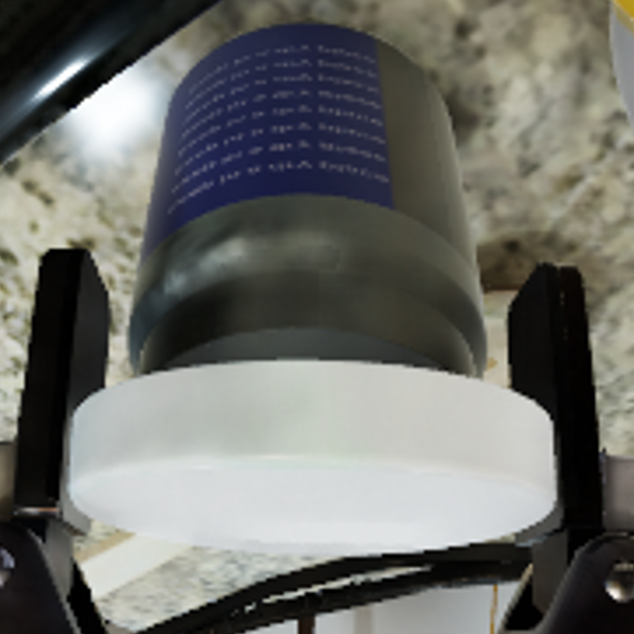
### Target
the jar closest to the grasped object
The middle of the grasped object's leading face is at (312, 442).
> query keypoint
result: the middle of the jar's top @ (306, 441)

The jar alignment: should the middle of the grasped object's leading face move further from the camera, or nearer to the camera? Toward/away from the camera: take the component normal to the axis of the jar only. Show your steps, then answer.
Leading end at (312, 442), jar at (306, 441)
Gap along the axis ≈ 12.4 mm
Pushed straight on, it lands at (314, 370)
Its miss has a component of 71.3 px nearer to the camera
Scale that way ≈ 3.63 px/mm
Offset = 71.3 / 3.63 = 19.6 mm
=> Further
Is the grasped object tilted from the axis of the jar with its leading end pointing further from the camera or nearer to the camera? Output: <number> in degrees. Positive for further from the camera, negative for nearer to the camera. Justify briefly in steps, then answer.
If it were straight, the grasped object would be seen about 58° from end-on
It's seen about 75° from end-on
Its tail end leans 75 - 58 = 17° further from the camera, so its leading end points nearer to the camera
=> -17
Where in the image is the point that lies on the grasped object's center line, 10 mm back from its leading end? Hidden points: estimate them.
(310, 514)
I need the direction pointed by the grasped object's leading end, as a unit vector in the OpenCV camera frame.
[0.04, -0.91, 0.41]
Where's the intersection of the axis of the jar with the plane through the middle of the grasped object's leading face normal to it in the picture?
(304, 508)
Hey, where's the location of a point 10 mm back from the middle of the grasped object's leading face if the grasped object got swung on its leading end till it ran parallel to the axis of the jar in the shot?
(309, 506)
